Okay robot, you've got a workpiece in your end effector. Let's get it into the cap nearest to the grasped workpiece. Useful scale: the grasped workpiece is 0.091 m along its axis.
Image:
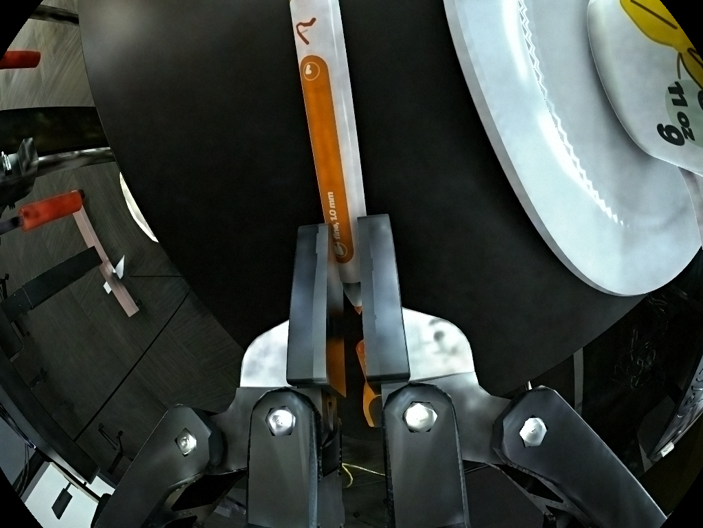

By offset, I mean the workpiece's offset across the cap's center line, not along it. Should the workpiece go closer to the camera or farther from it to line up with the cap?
Farther
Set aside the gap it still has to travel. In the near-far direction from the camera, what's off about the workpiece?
It's too near the camera.
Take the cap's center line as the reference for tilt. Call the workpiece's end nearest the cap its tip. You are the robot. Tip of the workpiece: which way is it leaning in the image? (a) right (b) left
b
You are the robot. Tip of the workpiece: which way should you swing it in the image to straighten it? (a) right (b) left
a
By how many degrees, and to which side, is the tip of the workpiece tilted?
5° to the left
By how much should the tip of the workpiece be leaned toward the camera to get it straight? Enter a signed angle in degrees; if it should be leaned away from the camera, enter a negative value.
11°
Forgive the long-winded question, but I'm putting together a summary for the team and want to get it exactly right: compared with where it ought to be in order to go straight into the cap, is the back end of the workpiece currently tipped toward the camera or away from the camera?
Toward
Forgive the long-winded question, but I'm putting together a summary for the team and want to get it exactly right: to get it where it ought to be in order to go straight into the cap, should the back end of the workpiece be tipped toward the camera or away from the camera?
Away
